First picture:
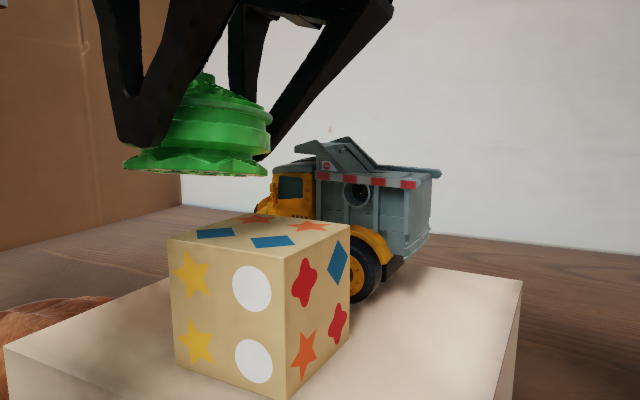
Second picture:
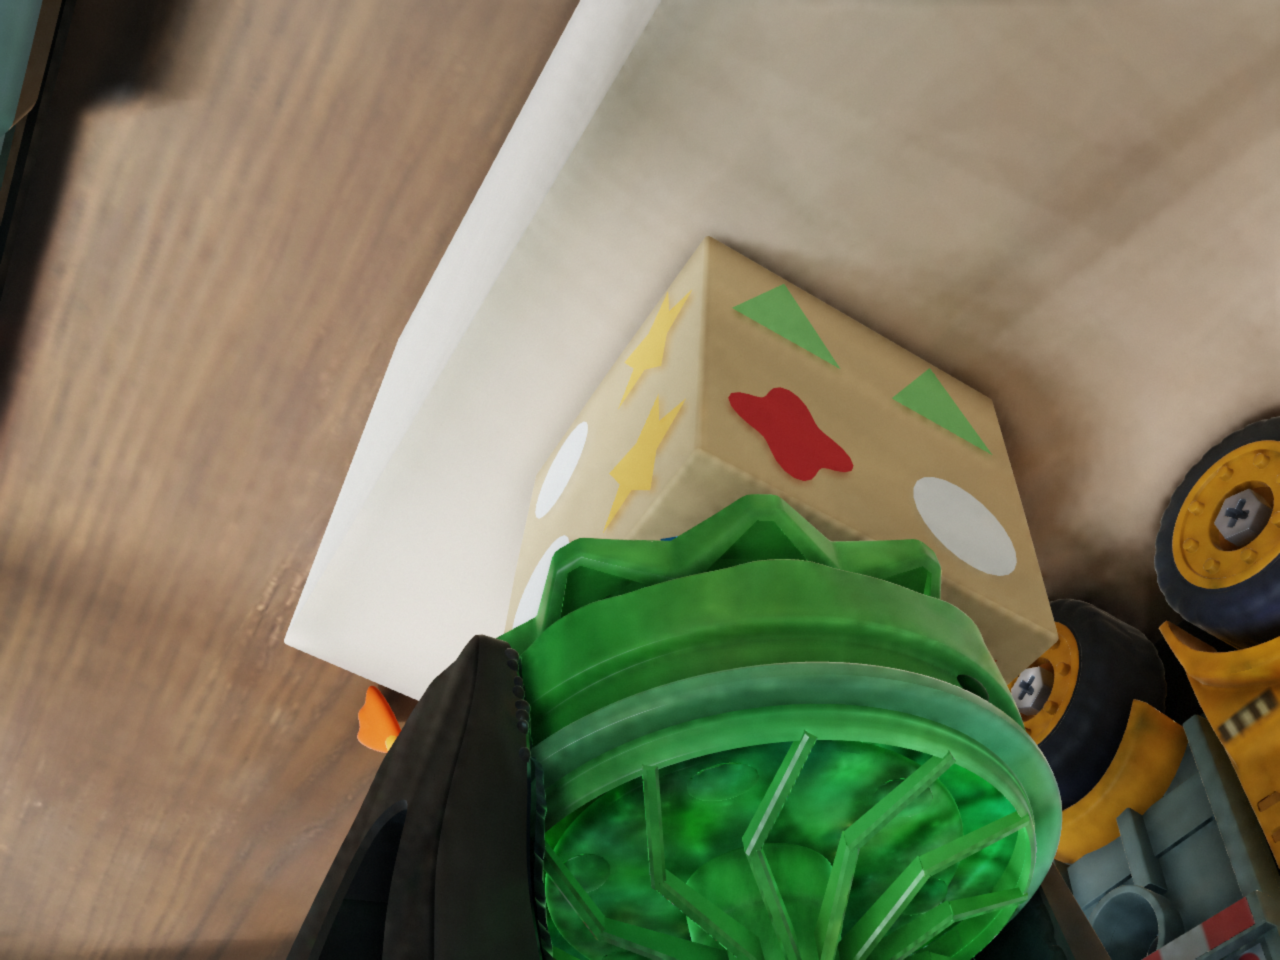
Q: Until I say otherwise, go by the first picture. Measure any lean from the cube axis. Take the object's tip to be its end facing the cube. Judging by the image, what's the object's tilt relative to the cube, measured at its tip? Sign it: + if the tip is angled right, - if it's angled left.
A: -4°
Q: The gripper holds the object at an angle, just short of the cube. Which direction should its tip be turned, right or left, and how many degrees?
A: Right, 4 degrees
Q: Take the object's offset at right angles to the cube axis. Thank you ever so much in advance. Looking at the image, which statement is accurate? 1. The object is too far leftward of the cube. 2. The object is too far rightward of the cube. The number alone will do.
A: 1
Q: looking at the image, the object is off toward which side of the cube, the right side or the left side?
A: the left side
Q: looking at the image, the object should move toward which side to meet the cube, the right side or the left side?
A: the right side
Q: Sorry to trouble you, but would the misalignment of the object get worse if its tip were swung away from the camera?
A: No
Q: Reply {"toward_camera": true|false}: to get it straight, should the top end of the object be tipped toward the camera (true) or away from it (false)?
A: {"toward_camera": true}
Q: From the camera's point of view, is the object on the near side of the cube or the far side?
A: The near side.
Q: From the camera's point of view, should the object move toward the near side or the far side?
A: Toward the far side.
